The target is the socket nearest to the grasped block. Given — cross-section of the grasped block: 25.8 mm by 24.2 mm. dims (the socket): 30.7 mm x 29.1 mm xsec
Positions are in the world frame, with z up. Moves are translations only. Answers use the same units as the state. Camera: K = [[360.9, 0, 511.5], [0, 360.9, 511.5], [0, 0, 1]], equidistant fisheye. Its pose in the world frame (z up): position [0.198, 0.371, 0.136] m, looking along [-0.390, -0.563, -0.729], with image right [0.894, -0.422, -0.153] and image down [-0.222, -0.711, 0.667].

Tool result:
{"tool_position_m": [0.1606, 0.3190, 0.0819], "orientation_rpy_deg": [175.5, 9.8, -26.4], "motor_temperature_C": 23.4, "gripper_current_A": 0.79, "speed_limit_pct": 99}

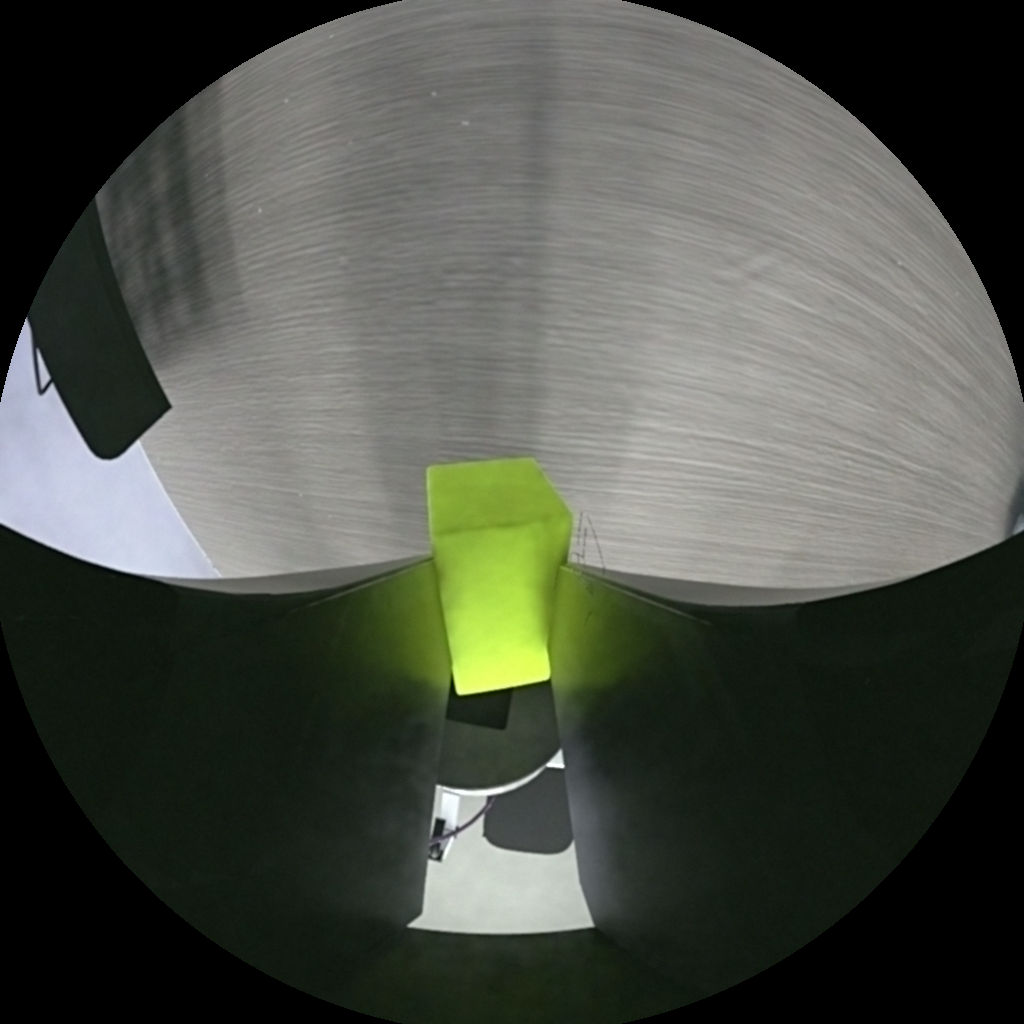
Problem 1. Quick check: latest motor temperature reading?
23.4 C
